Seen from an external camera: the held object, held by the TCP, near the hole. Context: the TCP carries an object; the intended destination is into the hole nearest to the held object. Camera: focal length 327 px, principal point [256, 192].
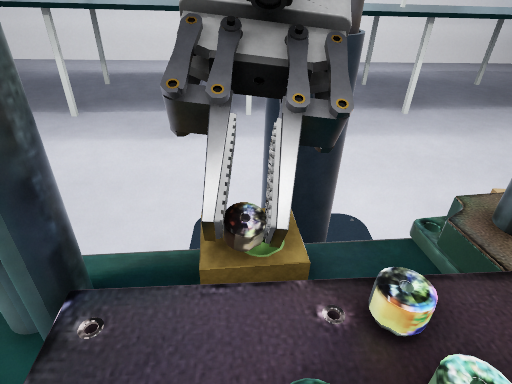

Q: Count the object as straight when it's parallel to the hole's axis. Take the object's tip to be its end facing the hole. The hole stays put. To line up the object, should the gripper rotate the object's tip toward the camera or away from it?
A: Rotate the tip 16° toward the camera.
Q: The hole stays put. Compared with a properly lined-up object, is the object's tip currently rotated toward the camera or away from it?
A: The tip is rotated 16° away from the camera.
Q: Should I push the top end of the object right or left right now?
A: Left
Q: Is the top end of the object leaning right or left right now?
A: Right
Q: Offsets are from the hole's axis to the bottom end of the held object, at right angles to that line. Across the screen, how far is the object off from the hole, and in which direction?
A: 8.5 mm to the left
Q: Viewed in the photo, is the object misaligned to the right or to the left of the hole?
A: Left
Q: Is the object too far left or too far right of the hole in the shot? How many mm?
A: Left, 8.5 mm
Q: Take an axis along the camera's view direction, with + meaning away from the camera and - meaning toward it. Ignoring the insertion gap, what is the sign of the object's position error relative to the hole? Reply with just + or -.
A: -
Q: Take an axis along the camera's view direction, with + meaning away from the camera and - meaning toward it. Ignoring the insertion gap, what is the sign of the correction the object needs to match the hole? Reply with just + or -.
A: +
